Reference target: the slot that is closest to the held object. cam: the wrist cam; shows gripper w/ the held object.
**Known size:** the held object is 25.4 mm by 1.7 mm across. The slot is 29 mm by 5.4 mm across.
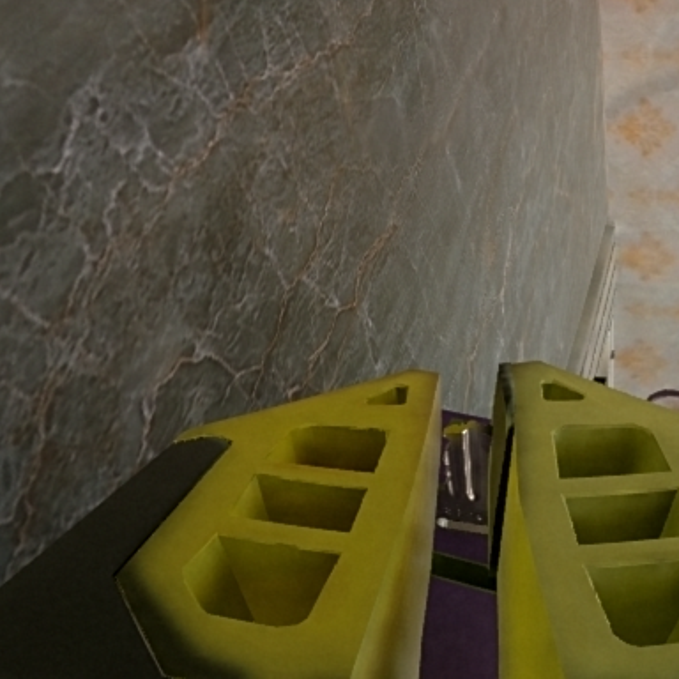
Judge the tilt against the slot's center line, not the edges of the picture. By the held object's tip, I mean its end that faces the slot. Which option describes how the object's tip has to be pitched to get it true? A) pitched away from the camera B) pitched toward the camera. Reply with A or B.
B
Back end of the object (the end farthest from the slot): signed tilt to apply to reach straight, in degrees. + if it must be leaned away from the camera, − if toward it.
19°
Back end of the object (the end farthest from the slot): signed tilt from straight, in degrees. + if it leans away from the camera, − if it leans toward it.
-19°
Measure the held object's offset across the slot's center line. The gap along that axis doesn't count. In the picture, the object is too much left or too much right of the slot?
Too much right
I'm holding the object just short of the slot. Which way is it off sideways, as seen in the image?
Right.
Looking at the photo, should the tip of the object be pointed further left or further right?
It should be pointed further right.
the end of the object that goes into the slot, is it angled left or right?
left
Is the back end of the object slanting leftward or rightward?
It slants rightward.
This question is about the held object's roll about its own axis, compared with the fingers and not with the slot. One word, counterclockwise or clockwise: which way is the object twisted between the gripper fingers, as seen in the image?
clockwise
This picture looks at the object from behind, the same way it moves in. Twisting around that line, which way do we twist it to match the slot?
Clockwise.
